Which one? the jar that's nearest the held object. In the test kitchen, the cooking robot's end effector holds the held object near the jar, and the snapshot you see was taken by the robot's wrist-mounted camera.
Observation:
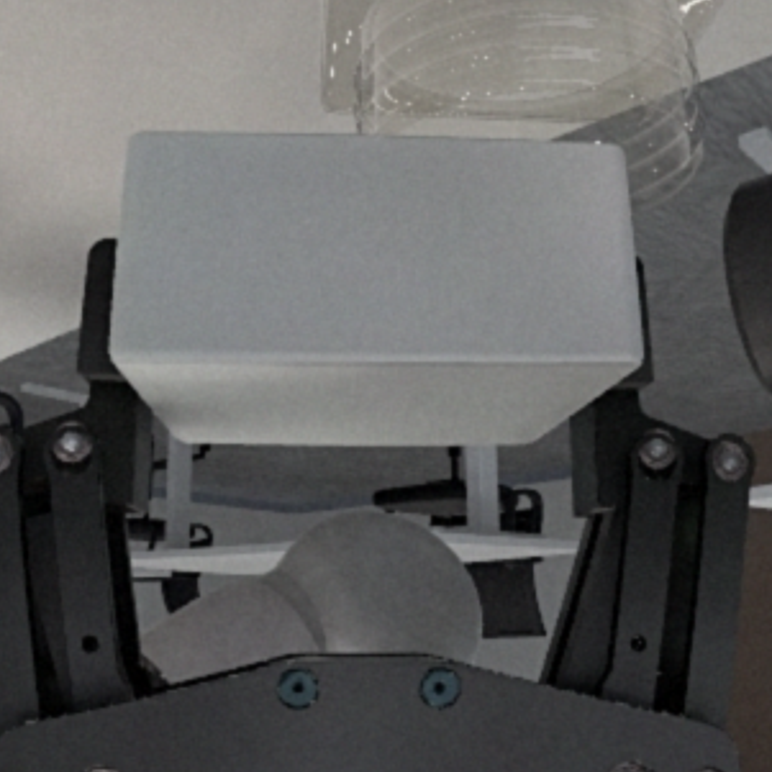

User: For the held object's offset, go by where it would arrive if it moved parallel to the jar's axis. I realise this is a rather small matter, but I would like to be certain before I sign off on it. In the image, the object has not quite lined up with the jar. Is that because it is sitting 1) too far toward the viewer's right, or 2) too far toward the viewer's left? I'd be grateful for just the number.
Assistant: 2
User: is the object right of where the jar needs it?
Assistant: no
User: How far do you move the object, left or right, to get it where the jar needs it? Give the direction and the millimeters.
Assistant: 23.0 mm right
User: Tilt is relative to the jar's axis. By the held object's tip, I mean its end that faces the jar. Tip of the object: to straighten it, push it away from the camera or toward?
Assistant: Away
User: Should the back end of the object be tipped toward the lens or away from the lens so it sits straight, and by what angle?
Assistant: Toward the lens, 2°
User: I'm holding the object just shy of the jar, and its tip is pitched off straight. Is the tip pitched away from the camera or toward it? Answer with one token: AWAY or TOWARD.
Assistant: TOWARD
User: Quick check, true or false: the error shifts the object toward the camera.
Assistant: False
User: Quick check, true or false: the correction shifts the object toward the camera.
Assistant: True
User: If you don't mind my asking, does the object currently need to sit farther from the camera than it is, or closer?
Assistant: closer
